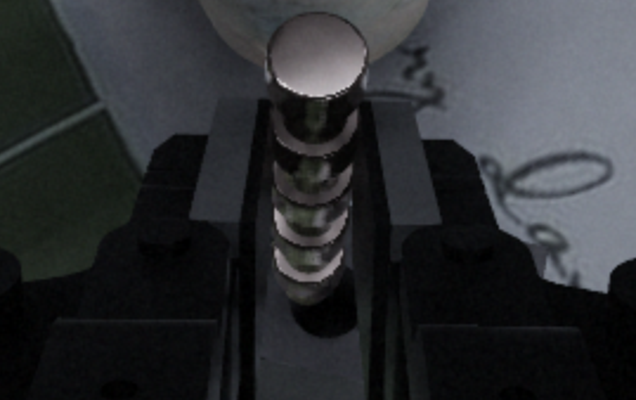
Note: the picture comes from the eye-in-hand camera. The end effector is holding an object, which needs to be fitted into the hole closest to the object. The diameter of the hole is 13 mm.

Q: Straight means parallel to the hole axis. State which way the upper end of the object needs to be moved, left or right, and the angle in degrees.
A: Left, 5 degrees
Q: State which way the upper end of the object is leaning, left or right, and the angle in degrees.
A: Right, 5 degrees
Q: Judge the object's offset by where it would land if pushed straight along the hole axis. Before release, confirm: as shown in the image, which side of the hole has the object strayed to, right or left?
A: Left
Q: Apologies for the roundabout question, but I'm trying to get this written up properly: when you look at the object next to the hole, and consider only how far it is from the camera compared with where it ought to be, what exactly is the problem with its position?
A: It's too far from the camera
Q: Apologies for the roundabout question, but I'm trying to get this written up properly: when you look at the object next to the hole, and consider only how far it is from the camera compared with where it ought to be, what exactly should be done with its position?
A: Move it closer to the camera
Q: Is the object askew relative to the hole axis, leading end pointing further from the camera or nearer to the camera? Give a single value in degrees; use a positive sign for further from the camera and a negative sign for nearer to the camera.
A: 2
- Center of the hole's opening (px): (328, 299)
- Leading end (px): (307, 282)
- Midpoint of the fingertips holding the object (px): (312, 193)
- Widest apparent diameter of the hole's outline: 78 px
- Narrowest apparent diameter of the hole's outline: 75 px
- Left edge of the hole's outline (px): (290, 309)
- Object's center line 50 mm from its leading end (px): (312, 160)
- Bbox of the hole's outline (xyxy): [289, 262, 367, 337]
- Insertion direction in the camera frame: [0.07, 0.49, 0.87]
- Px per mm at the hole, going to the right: 6.0
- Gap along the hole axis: 2.5 mm
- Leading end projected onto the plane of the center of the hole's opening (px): (308, 287)
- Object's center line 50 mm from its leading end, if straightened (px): (275, 158)
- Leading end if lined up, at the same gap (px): (327, 294)
